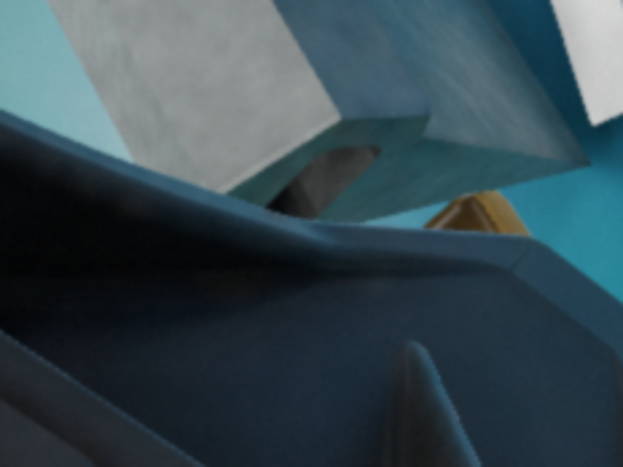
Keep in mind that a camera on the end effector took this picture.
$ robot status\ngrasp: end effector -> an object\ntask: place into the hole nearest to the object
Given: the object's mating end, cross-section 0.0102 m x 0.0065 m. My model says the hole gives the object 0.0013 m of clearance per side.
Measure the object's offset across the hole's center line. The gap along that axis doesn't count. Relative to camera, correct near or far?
Near
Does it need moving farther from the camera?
No.
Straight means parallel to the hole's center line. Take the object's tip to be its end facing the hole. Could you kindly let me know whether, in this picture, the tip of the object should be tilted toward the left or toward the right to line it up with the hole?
The tip should be tilted toward the right.
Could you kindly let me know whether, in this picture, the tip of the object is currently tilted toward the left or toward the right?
The tip is tilted toward the left.
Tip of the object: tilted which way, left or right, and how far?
2° to the left
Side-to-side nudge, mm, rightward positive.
-8.5 mm
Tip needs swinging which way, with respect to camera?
Away from the camera.
